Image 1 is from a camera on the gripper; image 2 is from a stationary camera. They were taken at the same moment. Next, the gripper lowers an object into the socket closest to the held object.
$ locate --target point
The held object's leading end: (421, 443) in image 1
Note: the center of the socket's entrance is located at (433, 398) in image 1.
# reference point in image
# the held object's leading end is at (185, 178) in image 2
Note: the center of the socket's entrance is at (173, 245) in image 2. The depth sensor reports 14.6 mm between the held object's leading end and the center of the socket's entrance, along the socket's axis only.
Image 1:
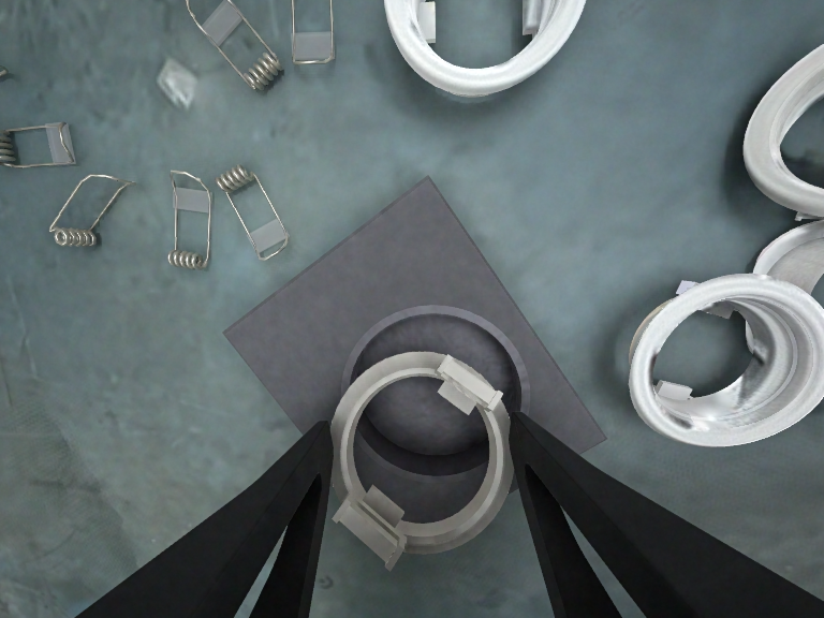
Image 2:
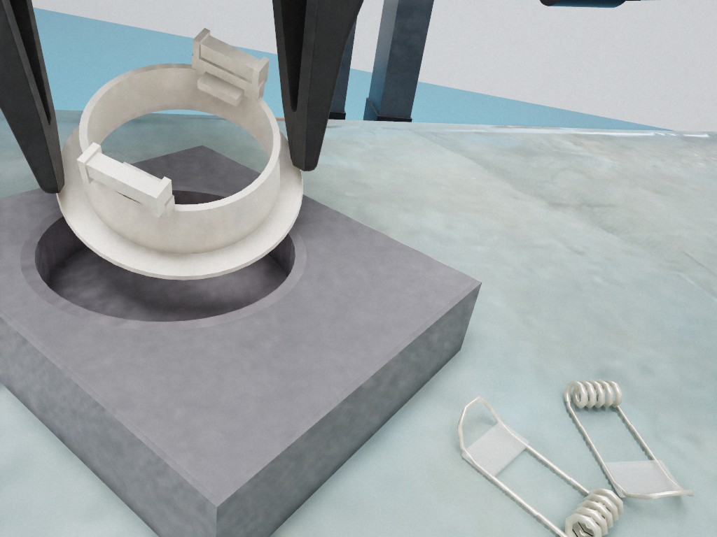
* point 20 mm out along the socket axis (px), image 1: (433, 425)
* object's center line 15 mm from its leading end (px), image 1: (421, 448)
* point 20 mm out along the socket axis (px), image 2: (171, 175)
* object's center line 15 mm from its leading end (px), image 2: (184, 140)
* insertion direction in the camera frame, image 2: [-0.15, 0.83, 0.54]
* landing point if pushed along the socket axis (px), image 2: (186, 226)
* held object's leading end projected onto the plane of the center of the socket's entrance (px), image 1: (422, 421)

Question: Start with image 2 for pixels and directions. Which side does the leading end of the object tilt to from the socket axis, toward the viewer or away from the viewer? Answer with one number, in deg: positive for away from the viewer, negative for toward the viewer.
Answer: 27

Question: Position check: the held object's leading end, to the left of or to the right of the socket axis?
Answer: right

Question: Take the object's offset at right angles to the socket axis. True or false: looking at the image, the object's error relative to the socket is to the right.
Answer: True

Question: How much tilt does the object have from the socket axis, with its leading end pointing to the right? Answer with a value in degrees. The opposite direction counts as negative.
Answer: 1

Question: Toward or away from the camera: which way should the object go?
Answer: Toward the camera

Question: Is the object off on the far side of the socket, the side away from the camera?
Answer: Yes
